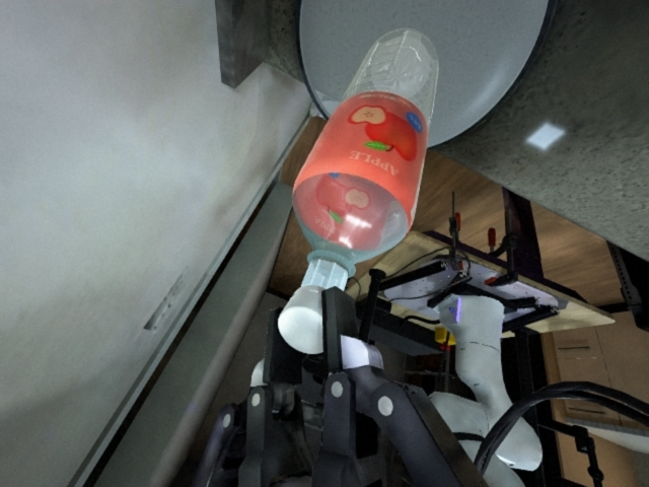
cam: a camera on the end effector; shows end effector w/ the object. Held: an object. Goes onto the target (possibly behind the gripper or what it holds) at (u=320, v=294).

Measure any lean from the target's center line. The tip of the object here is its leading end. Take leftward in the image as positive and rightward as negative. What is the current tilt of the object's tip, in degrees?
-7°

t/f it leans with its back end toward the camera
true

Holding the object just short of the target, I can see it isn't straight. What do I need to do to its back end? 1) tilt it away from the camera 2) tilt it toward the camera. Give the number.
1

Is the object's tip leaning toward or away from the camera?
It's leaning away from the camera.
